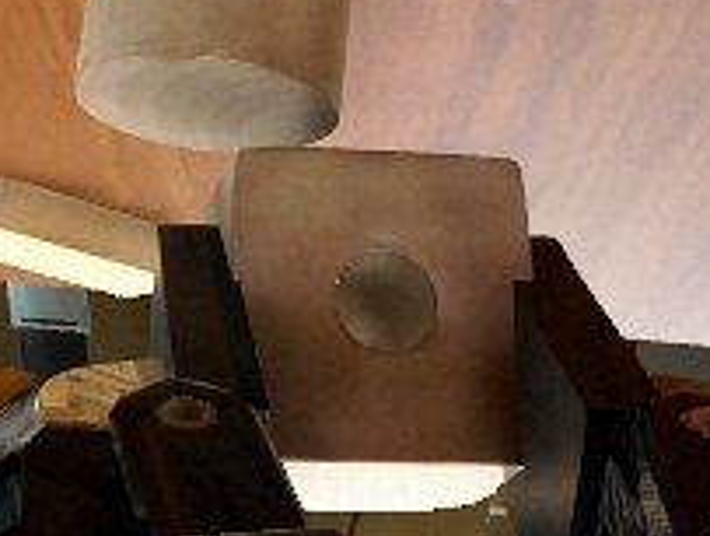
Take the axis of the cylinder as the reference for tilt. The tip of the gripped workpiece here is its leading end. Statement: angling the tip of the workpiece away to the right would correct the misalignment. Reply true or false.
true

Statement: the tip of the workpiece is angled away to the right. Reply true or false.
false

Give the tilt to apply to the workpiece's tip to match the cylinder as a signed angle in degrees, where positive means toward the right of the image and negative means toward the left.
+6°

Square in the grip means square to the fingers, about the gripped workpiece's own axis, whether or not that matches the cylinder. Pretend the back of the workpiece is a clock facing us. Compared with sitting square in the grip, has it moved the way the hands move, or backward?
It has moved the way the hands move, 3°.

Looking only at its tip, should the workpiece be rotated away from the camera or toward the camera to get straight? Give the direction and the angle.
Toward the camera, 2°

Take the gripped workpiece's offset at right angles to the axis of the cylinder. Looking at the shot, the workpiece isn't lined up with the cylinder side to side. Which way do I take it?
Left
